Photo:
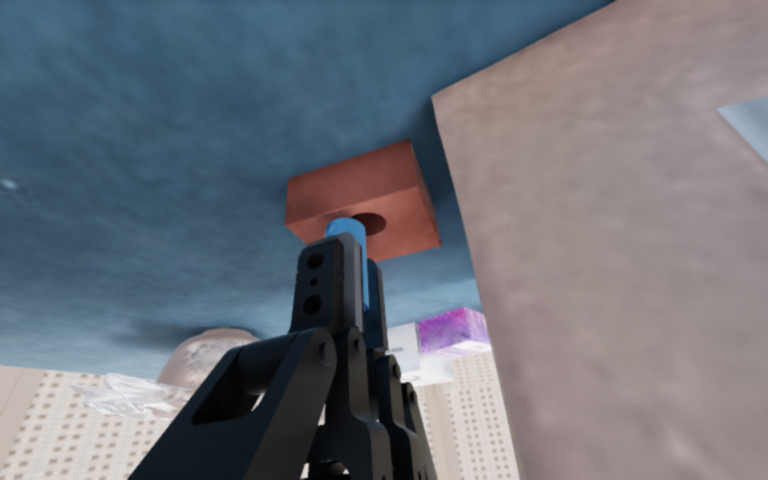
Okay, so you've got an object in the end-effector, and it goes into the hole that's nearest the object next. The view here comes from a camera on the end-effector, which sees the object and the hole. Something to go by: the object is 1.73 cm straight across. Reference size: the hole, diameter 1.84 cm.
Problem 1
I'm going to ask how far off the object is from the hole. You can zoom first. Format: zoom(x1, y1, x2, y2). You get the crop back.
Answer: zoom(290, 180, 440, 330)
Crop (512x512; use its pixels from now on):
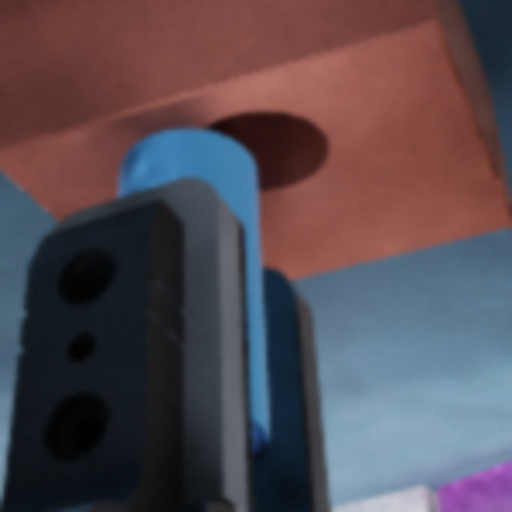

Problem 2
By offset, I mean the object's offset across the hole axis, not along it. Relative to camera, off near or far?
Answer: Near

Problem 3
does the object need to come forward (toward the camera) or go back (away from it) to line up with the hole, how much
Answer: back, 1.9 mm

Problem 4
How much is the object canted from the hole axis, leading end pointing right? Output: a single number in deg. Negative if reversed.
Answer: 1

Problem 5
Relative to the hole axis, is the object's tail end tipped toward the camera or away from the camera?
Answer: Toward

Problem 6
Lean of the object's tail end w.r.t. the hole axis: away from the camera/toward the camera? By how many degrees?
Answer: Toward, 5°

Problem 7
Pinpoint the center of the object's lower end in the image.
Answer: (188, 171)

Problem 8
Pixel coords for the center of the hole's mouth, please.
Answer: (259, 153)

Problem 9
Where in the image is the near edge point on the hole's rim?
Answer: (259, 111)

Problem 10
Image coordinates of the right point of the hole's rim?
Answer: (329, 150)

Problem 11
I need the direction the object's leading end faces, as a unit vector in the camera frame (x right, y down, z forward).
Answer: [-0.07, -0.80, 0.60]

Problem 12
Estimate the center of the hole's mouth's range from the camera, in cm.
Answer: 14.2 cm

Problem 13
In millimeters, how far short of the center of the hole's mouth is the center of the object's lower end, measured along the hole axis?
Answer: 3.6 mm

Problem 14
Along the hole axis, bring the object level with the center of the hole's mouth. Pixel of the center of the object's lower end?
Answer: (188, 148)

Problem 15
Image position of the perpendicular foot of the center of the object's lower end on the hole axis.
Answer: (261, 176)
